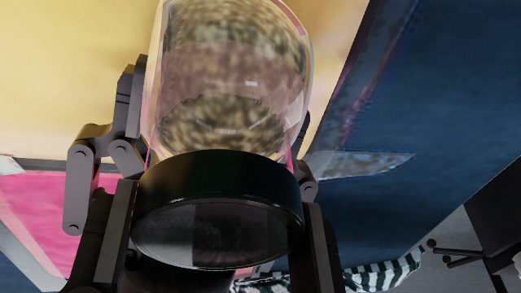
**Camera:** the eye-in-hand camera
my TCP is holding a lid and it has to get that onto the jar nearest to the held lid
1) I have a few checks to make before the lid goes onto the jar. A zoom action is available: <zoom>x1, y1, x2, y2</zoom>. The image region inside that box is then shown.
<zoom>100, 63, 330, 293</zoom>
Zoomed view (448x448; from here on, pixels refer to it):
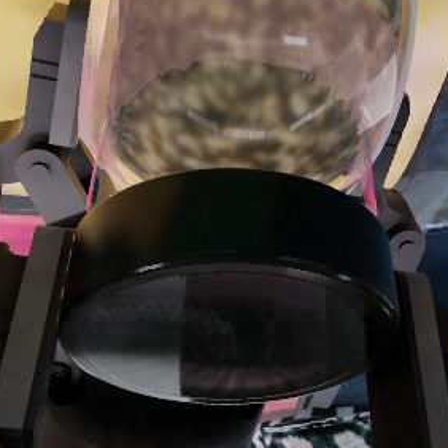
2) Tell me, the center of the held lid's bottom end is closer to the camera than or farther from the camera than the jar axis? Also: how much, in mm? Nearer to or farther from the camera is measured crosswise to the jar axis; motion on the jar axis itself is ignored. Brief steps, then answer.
Leading end at x=234, y=263, jar at x=235, y=183
Gap along the axis ≈ 18.2 mm
Pushed straight on, it lands at x=236, y=192
Its miss has a component of 8.8 px farther from the camera
Scale that way ≈ 2.68 px/mm
Offset = 8.8 / 2.68 = 3.3 mm
Answer: Farther, 3.3 mm
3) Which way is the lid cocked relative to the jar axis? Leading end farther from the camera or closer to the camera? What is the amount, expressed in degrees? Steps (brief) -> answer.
If it were straight, the lid would be seen about 60° from end-on
It's seen about 59° from end-on
Its tail end leans 60 - 59 = 1° closer to the camera, so its leading end points farther from the camera
Answer: Farther, 1°
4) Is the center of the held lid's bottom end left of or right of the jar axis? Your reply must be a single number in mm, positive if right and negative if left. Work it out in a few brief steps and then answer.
Leading end at x=234, y=263, jar at x=235, y=183
Gap along the axis ≈ 18.2 mm
Pushed straight on, it lands at x=236, y=192
Its miss has a component of 1.3 px right
Scale that way ≈ 4.54 px/mm
Offset = 1.3 / 4.54 = 0.3 mm
Answer: +0.3
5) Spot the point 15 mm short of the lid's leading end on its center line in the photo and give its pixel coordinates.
x=232, y=330
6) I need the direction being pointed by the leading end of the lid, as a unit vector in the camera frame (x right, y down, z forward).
[-0.05, -0.78, 0.63]
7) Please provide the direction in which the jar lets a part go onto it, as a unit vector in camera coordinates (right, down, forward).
[-0.04, -0.78, 0.62]
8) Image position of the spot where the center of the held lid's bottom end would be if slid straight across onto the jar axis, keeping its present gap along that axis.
x=233, y=254
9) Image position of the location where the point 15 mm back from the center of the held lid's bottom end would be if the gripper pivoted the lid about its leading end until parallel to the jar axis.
x=231, y=330
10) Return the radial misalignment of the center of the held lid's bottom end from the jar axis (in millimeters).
3.3 mm
